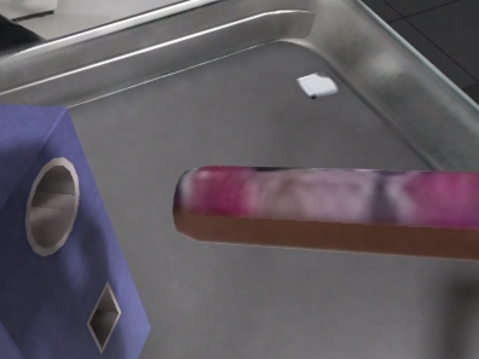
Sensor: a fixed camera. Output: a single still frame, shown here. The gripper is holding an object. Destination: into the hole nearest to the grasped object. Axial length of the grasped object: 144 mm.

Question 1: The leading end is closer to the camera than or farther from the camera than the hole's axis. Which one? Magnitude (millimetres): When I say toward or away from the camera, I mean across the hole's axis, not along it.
6.8 mm farther

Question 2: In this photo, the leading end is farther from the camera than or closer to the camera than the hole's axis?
Farther

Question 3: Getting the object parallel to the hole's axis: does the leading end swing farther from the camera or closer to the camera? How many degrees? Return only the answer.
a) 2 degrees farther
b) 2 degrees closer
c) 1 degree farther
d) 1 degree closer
a

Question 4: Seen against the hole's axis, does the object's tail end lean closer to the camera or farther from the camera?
Farther

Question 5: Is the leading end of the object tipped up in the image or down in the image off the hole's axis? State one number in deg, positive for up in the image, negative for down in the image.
-3

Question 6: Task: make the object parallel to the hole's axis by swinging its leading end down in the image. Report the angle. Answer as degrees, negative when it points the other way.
-3
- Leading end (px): (182, 202)
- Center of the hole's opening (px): (53, 206)
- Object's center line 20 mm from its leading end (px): (282, 207)
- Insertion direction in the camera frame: [-0.89, -0.12, 0.43]
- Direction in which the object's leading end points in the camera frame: [-0.91, -0.07, 0.41]
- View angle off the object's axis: 71 degrees
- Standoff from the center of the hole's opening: 25.7 mm
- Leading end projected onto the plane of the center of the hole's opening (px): (71, 191)
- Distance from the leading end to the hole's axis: 7.7 mm
